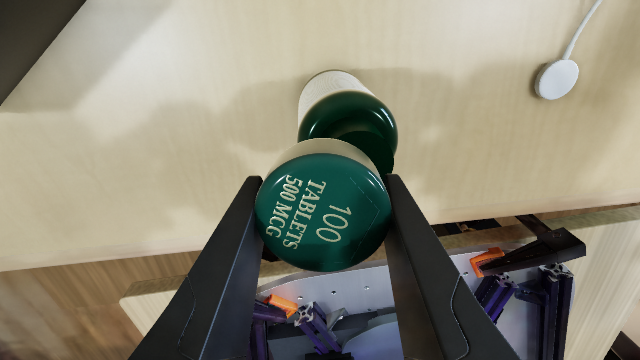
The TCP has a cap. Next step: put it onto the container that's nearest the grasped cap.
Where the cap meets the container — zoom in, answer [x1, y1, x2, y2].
[190, 40, 460, 310]
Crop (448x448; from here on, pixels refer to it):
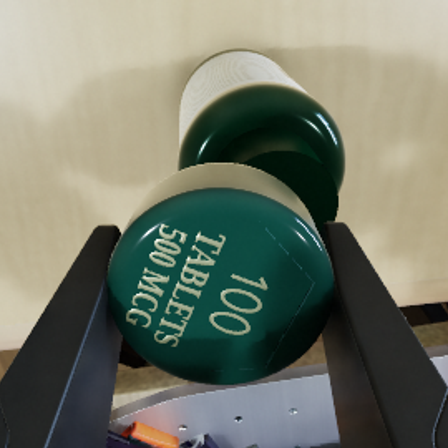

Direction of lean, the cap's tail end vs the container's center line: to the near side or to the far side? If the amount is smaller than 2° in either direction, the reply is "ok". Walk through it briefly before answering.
Leading end at (221, 254)
10 mm back along its center line: (220, 278)
If it were straight, that would be at (224, 281)
The difference has a component of 4.0 px to the near side
At about 4.44 px/mm, that's 4.0 / 4.44 = 0.9 mm
Its tail end leans asin(0.9 / 10) = 5° that way, so its leading end points to the far side
Final answer: Near side

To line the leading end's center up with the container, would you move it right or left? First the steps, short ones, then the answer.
Leading end at (221, 254), container at (277, 209)
Gap along the axis ≈ 22.1 mm
Pushed straight on, it lands at (214, 208)
Its miss has a component of 59.9 px left
Scale that way ≈ 4.02 px/mm
Offset = 59.9 / 4.02 = 14.9 mm
Final answer: Right

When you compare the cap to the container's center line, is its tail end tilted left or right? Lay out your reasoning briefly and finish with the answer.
Leading end at (221, 254)
10 mm back along its center line: (220, 278)
If it were straight, that would be at (224, 281)
The difference has a component of 3.4 px left
At about 5.31 px/mm, that's 3.4 / 5.31 = 0.6 mm
Its tail end leans asin(0.6 / 10) = 3° that way, so its leading end points right
Final answer: Left

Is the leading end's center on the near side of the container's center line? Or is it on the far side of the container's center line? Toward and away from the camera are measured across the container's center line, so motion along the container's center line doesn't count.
Near side

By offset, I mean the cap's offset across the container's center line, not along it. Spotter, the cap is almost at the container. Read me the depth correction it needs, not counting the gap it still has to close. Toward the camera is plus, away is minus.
-5.0 mm
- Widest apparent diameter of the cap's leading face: 192 px
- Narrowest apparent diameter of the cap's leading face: 170 px
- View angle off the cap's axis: 27°
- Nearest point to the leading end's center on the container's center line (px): (295, 255)
